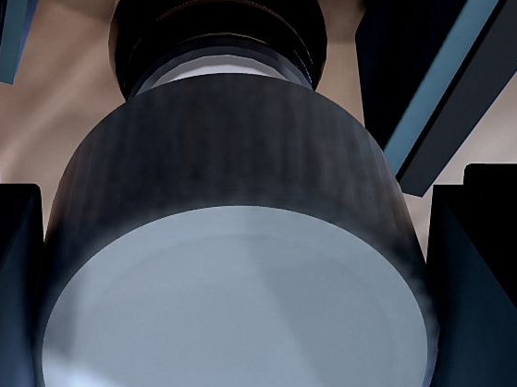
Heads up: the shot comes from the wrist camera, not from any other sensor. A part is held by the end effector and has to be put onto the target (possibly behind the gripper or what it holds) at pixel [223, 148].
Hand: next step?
It's lined up and straight, so slide it straight on.
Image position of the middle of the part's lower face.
(227, 232)
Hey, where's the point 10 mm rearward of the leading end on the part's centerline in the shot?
(232, 311)
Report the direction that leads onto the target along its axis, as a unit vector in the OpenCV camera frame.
[-0.02, -0.52, 0.85]
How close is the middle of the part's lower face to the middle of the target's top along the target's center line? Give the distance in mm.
16.5 mm
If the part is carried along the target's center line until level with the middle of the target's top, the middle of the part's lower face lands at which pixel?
(222, 132)
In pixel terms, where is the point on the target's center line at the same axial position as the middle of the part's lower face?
(228, 249)
